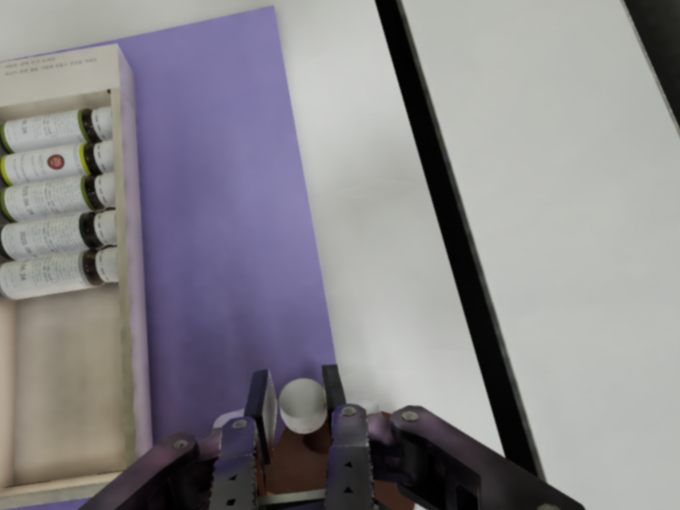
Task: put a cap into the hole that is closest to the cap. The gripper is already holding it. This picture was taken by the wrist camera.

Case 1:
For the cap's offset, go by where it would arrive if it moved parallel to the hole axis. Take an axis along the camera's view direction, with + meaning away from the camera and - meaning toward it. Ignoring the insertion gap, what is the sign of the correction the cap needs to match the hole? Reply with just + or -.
-

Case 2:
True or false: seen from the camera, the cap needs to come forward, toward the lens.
True

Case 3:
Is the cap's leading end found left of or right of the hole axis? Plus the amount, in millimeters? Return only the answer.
left, 8.2 mm

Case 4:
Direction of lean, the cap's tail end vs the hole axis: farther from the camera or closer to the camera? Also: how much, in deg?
closer, 8°

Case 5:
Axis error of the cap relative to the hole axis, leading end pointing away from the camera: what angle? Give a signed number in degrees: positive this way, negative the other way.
+8
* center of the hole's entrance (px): (324, 431)
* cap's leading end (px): (304, 413)
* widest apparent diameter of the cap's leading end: 44 px
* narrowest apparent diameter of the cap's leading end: 39 px
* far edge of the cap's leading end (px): (302, 394)
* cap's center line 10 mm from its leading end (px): (303, 401)
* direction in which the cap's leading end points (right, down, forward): [0.08, 0.73, 0.68]
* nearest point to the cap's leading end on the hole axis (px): (323, 418)
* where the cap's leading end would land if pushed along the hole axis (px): (306, 426)
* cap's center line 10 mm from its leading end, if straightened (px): (302, 399)
